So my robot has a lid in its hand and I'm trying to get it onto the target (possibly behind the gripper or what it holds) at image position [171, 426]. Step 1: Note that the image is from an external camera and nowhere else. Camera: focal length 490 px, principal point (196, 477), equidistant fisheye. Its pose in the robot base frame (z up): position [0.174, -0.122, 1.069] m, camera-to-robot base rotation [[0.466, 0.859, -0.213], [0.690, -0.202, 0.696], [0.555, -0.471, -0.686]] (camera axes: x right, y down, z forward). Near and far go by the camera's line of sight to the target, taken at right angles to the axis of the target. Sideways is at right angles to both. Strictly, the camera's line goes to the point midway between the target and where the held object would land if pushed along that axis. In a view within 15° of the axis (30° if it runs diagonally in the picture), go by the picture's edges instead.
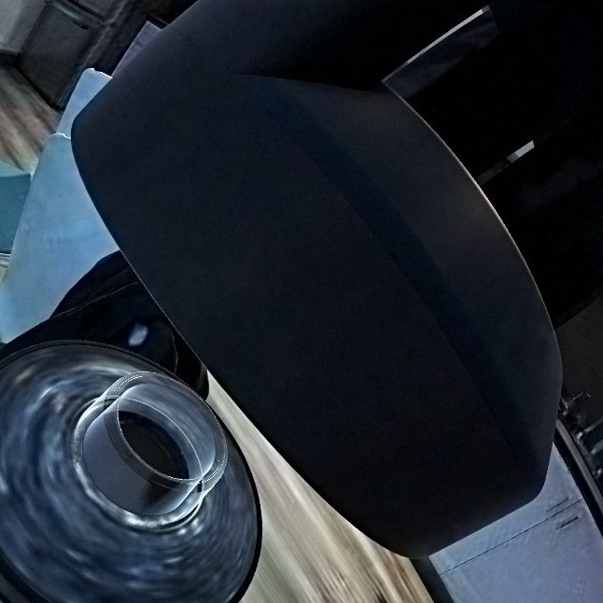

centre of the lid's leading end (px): (293, 304)
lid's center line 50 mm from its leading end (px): (572, 112)
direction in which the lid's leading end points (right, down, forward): [-0.70, 0.46, 0.54]
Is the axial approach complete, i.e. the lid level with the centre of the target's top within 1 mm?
no
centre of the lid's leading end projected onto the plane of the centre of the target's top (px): (155, 444)
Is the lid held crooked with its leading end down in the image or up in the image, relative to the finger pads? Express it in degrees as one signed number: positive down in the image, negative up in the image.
2
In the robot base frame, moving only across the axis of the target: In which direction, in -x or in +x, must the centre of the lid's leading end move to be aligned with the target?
-x
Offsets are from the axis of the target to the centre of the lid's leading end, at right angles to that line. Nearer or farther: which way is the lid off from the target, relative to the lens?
Nearer
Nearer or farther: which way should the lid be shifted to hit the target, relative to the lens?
Farther
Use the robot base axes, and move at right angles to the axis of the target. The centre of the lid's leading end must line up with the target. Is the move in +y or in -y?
+y
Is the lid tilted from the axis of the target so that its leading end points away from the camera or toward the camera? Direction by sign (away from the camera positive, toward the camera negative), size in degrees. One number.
-9
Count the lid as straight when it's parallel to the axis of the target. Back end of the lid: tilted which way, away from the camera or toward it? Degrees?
Away from the camera, 9°
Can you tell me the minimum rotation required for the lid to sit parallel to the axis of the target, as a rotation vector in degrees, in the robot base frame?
[12, -3, 0]
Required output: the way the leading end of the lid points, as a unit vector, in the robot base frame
[-0.04, -0.20, -0.98]
